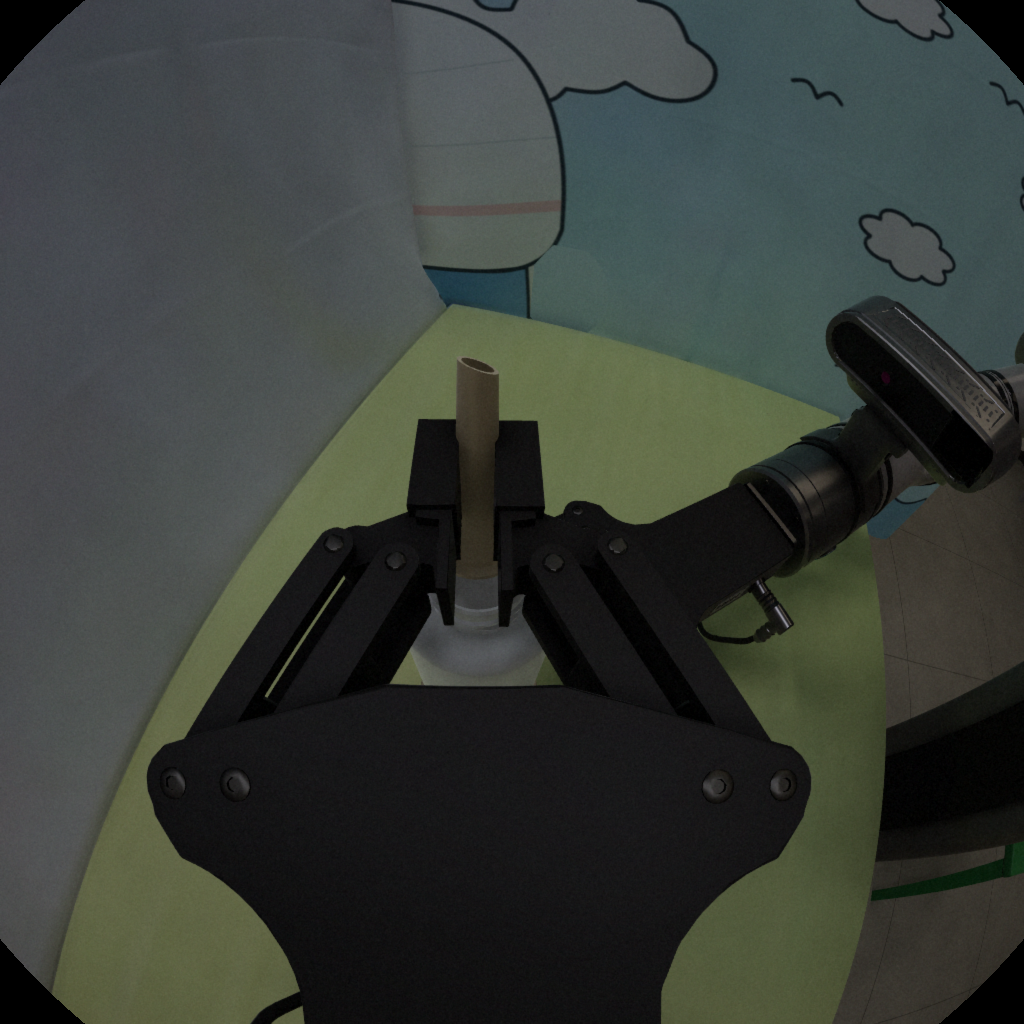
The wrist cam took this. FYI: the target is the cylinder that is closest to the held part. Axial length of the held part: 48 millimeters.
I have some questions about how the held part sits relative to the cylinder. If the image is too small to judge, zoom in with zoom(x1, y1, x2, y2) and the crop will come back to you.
zoom(290, 280, 680, 670)
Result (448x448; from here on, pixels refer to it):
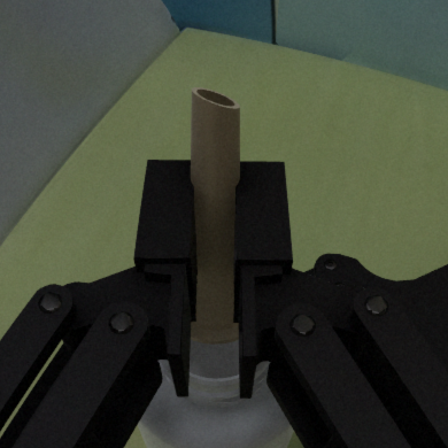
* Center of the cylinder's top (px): (216, 328)
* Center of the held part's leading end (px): (215, 297)
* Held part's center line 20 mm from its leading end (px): (214, 229)
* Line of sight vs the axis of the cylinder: 30 degrees
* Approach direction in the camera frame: [-0.06, 0.60, 0.80]
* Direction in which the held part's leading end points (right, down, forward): [-0.06, 0.63, 0.78]
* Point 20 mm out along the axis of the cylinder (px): (217, 267)
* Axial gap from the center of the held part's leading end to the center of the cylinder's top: 1 mm
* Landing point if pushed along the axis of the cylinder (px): (215, 300)

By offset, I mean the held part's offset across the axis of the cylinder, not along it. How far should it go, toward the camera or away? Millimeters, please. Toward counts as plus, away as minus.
+7 mm

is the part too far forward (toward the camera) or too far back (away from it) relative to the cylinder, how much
too far back, 7 mm

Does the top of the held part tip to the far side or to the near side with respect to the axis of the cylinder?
Far side
